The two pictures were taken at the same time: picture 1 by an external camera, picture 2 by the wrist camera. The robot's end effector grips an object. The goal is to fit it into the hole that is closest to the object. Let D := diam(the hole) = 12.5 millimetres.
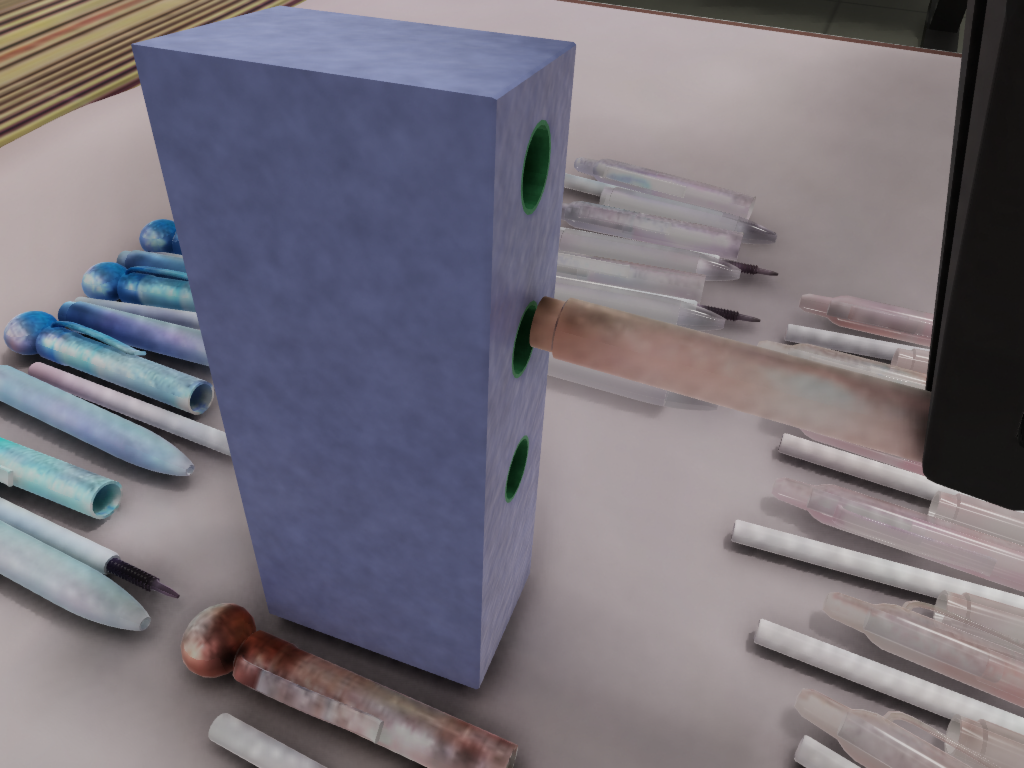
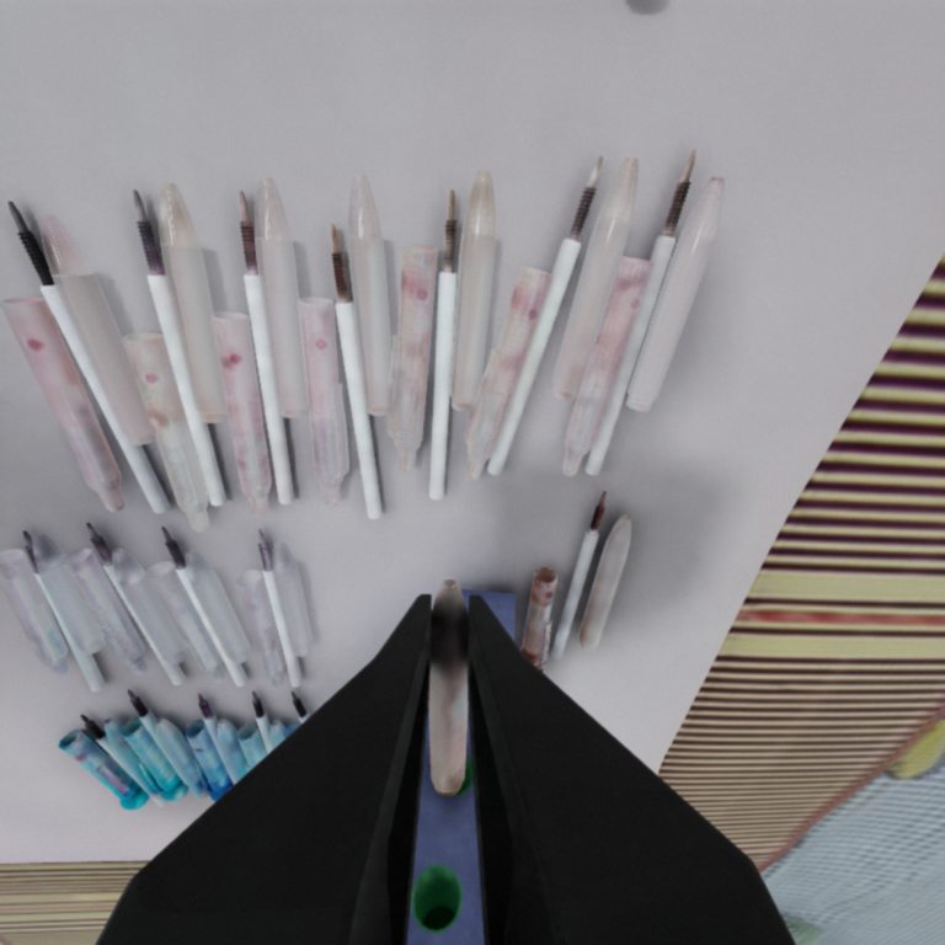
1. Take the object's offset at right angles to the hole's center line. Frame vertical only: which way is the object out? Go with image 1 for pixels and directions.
Toward the top
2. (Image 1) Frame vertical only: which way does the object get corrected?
Toward the bottom
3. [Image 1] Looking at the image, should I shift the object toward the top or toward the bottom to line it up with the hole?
Shift it toward the bottom of the image.
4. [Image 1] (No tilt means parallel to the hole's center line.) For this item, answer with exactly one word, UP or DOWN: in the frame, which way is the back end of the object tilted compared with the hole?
DOWN
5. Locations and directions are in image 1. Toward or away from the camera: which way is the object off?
Toward the camera
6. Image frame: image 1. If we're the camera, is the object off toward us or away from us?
toward us
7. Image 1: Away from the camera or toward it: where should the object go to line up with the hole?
Away from it
